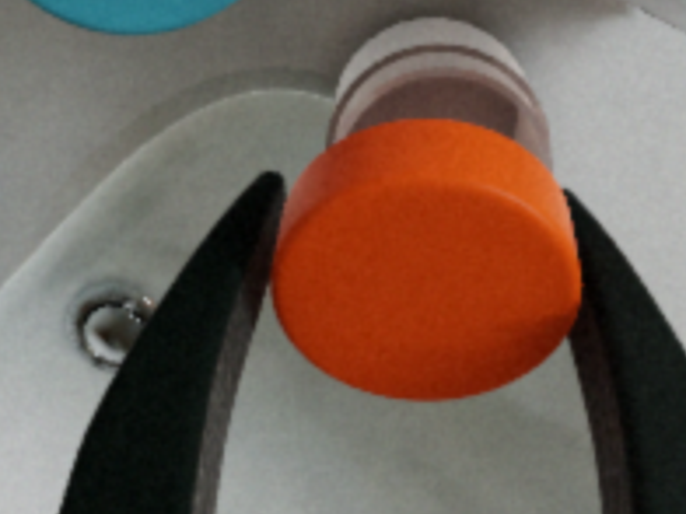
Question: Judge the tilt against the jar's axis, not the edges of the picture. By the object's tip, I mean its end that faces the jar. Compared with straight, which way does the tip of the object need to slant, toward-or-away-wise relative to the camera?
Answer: Away from the camera

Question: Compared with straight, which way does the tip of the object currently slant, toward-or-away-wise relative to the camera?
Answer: Toward the camera

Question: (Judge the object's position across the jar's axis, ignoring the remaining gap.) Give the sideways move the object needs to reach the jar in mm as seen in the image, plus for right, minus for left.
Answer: +4.6 mm

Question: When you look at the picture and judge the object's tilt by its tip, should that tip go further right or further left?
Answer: The tip should go further left.

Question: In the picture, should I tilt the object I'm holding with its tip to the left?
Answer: Yes

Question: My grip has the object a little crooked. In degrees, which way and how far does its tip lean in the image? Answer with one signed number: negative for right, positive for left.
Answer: -4°
